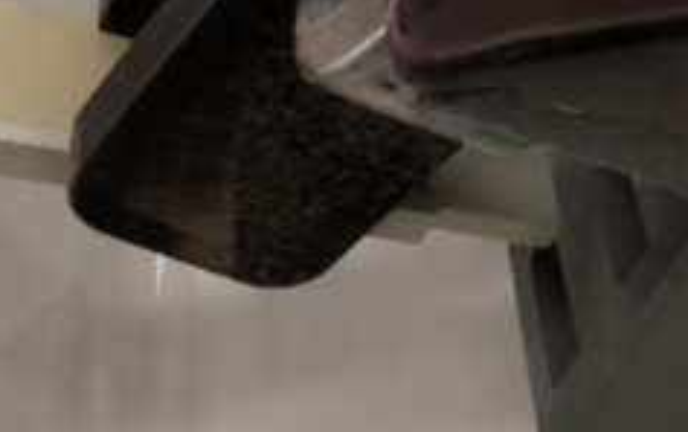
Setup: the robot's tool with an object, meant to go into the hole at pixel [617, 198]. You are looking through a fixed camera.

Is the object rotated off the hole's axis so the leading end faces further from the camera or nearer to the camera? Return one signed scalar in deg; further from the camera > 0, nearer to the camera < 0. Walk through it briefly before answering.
If it were straight, the object would be seen about 69° from end-on
It's seen about 67° from end-on
Its rear end leans 69 - 67 = 2° nearer to the camera, so its leading end points further from the camera
Answer: 2

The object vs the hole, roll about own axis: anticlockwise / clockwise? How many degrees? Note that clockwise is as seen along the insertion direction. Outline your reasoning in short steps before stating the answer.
Across its leading end, its midline runs from (538, 134) to (556, 239)
Matched to the hole, that would run from (536, 137) to (558, 235)
So it's rolled about 4° clockwise
Answer: 4° clockwise

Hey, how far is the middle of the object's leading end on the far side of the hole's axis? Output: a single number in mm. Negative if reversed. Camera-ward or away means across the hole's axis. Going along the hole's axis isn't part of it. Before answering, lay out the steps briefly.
Leading end at (547, 185), hole at (617, 198)
Gap along the axis ≈ 4.5 mm
Pushed straight in, it lands at (593, 194)
Its miss has a component of 23.7 px further from the camera
Scale that way ≈ 4.55 px/mm
Offset = 23.7 / 4.55 = 5.2 mm
Answer: 5.2

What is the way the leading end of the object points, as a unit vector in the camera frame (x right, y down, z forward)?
[0.93, 0.13, 0.35]

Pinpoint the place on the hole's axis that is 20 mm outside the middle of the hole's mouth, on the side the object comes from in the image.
(395, 155)

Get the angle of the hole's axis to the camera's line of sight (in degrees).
66
